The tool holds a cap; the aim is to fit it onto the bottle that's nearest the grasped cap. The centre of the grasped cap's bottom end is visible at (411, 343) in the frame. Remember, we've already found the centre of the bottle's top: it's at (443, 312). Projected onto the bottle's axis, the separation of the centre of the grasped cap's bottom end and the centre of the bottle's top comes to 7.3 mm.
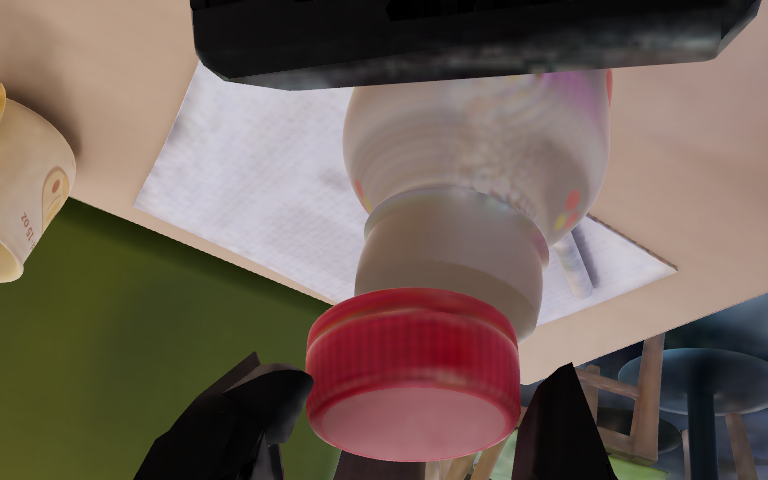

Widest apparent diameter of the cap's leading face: 208 px
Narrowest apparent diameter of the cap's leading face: 103 px
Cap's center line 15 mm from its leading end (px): (412, 414)
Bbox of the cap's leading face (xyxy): [308, 285, 515, 389]
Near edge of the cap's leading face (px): (419, 285)
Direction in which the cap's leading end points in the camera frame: [0.01, -0.79, 0.61]
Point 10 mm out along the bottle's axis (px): (435, 356)

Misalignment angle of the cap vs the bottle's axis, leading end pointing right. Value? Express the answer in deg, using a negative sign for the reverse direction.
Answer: -11

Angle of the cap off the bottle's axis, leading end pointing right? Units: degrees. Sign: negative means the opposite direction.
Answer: -11

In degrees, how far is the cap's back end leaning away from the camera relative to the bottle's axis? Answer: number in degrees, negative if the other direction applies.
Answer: -4

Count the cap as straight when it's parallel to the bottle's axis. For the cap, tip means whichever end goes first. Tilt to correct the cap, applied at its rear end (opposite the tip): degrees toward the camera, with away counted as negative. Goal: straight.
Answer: -4°

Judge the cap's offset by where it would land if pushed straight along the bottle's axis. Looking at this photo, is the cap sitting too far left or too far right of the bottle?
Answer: It's sitting too far left.

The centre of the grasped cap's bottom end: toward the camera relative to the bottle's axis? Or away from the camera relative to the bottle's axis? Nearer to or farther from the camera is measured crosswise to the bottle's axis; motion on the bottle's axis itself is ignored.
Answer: Away

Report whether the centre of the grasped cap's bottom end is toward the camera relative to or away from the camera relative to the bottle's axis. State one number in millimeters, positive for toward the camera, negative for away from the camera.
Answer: -2.0
